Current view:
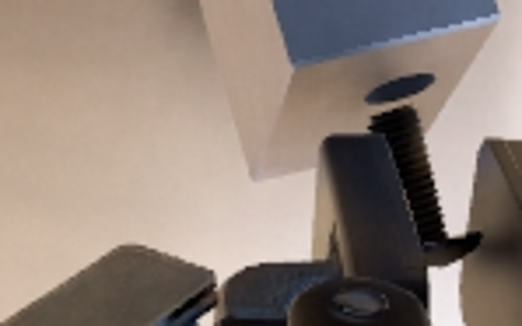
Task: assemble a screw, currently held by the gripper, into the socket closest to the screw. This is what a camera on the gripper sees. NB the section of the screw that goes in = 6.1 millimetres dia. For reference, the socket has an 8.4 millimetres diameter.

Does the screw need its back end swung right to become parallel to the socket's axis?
yes

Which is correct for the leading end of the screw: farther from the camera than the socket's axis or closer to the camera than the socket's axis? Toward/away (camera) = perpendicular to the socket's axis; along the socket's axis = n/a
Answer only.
closer

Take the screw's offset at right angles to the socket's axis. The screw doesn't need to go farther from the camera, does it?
Yes, it does.

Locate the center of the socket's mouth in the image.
(400, 89)

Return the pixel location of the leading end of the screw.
(390, 109)

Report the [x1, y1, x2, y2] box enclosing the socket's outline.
[364, 73, 436, 104]

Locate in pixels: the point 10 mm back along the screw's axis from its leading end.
(411, 196)

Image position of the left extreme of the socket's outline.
(364, 100)

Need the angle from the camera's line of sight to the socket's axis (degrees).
73.4

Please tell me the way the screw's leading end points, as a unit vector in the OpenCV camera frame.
[-0.23, -0.97, 0.01]

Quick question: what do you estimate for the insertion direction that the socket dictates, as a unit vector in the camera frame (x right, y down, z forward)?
[-0.26, -0.94, 0.23]

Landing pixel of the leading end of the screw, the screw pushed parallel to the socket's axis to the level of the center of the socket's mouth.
(382, 84)
